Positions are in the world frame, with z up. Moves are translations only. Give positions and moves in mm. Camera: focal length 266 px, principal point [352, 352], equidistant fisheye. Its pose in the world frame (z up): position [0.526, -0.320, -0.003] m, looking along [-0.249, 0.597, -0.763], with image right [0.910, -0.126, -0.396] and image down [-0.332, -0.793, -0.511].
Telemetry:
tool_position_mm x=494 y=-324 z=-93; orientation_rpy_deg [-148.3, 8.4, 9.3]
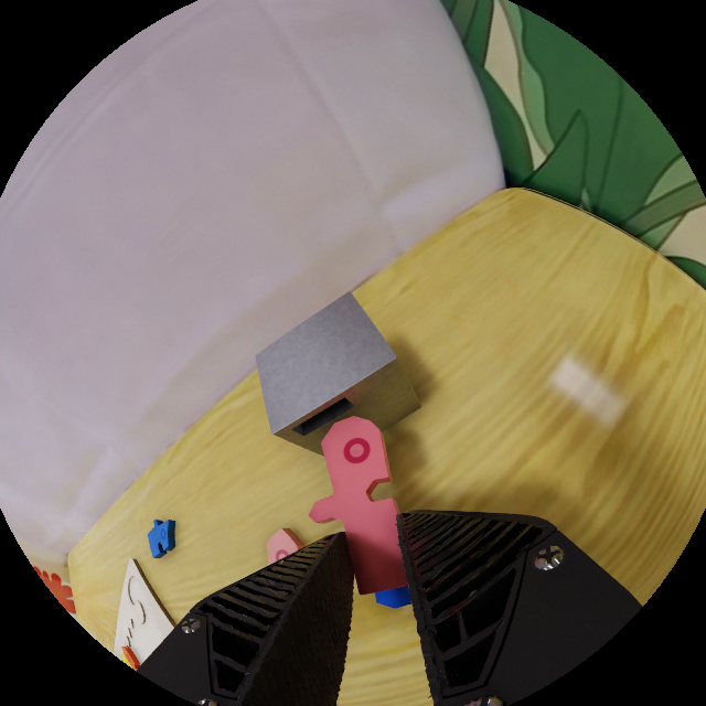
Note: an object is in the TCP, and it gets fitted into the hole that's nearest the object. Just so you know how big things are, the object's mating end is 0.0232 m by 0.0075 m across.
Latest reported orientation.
[-148.3, 8.4, 9.3]

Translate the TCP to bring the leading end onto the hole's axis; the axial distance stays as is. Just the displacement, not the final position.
x=-7 y=-2 z=5
